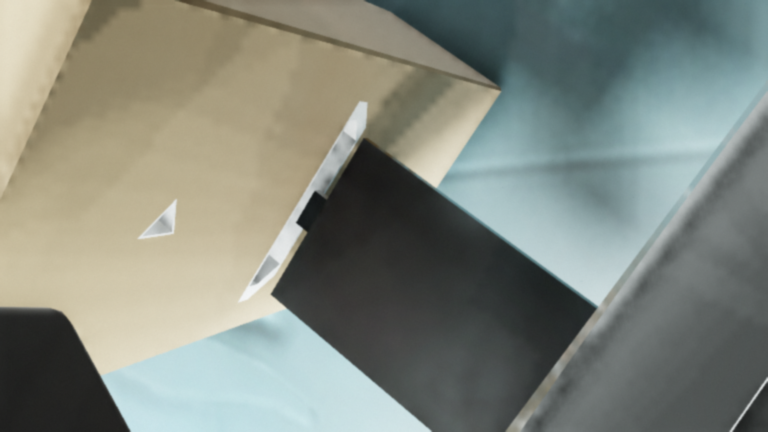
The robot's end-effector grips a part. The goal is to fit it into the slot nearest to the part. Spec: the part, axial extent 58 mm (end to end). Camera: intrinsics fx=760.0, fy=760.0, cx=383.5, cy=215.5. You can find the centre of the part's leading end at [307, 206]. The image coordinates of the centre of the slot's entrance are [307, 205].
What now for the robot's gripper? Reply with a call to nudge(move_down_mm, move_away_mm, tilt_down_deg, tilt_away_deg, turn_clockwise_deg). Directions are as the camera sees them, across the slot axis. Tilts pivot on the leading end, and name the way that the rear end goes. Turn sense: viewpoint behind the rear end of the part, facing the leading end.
nudge(-0.1, 0.0, 1, 0, 0)
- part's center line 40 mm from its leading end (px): [522, 375]
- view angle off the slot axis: 69°
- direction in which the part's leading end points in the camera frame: [-0.76, -0.58, 0.28]
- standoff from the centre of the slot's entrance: 0.1 mm
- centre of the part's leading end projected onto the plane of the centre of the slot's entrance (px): [307, 205]
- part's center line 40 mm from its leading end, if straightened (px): [519, 379]
